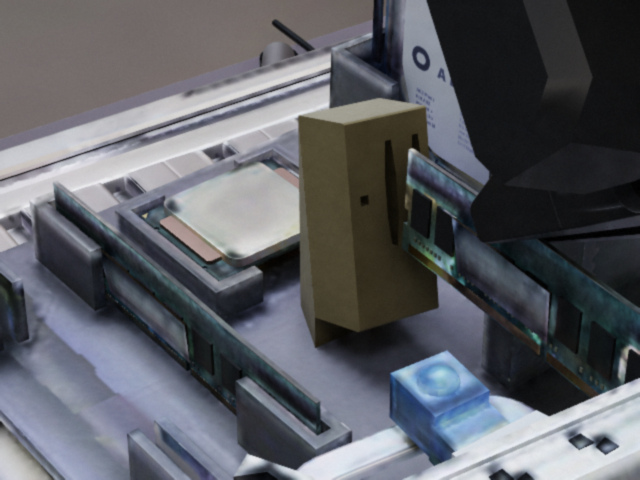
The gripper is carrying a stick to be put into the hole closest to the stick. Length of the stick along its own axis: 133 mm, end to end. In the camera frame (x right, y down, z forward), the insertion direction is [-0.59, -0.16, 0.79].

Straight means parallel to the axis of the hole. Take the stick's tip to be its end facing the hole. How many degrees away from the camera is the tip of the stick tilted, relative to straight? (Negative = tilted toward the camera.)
3°

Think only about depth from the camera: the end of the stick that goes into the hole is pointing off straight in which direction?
Away from the camera

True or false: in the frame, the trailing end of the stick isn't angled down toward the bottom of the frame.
False

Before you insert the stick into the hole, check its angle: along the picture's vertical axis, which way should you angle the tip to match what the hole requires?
Down

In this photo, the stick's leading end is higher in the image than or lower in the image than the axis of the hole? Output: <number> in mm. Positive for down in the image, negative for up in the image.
0.3

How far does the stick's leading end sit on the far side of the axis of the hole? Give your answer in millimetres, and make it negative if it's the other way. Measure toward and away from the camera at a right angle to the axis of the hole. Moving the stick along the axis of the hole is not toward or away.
0.3
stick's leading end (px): (407, 198)
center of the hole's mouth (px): (391, 193)
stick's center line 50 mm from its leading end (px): (503, 271)
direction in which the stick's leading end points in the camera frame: [-0.46, -0.40, 0.79]
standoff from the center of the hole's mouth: 6.9 mm
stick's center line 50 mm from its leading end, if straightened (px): (527, 226)
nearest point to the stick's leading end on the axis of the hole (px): (406, 197)
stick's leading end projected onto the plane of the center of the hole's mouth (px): (392, 195)
